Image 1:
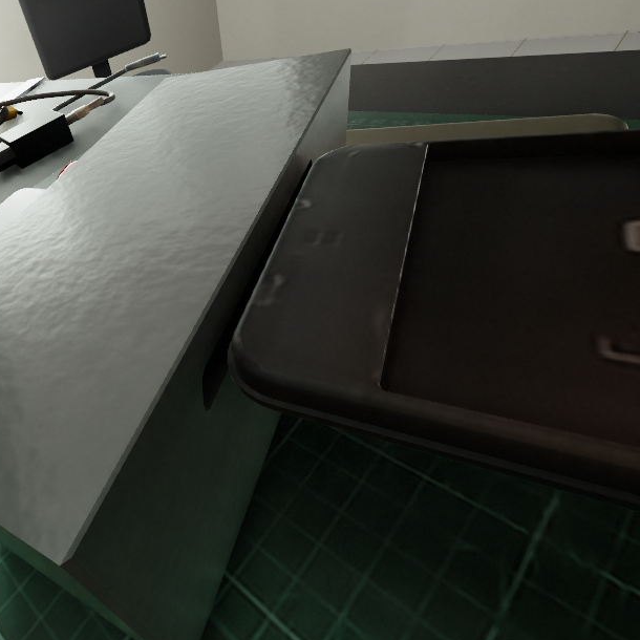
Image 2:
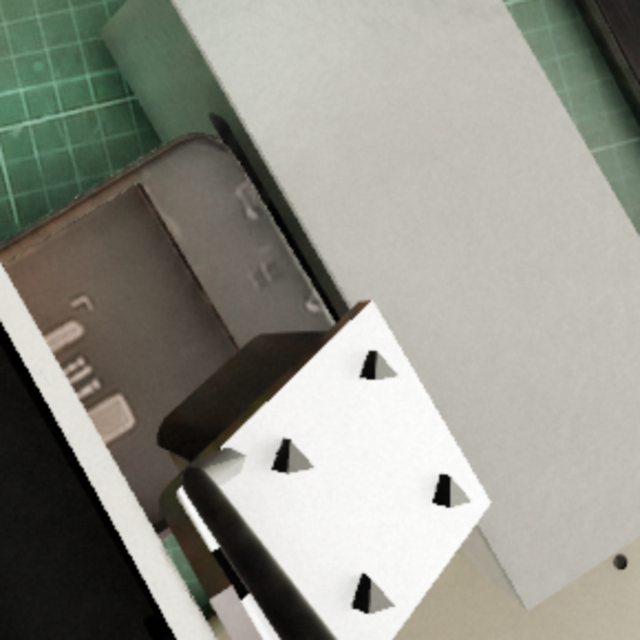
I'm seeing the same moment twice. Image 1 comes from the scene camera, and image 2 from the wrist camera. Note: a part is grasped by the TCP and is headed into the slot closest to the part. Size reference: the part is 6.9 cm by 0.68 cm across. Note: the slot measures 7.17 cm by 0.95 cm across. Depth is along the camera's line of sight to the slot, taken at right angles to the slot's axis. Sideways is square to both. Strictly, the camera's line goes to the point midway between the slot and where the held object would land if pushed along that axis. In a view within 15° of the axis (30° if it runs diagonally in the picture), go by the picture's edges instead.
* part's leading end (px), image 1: [273, 246]
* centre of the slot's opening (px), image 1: [269, 261]
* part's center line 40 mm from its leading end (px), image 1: [565, 265]
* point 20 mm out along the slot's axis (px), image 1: [383, 272]
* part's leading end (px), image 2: [297, 256]
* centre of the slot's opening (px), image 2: [295, 255]
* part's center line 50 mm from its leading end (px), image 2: [94, 383]
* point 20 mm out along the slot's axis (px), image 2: [217, 303]
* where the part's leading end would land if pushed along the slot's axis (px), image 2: [302, 253]
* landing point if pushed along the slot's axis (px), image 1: [266, 245]
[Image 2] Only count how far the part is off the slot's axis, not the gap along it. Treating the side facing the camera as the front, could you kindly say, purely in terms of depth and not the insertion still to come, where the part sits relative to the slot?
In front of it
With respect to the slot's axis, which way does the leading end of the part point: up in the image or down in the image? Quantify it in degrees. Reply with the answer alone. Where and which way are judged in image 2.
up, 1°
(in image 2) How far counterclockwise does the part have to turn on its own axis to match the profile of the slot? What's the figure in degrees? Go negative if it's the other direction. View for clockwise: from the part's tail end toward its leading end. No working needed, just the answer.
-1
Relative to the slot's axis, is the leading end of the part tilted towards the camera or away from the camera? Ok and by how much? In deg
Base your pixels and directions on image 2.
0°
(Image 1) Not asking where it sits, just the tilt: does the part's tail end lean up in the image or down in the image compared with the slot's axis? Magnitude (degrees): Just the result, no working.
up, 1°
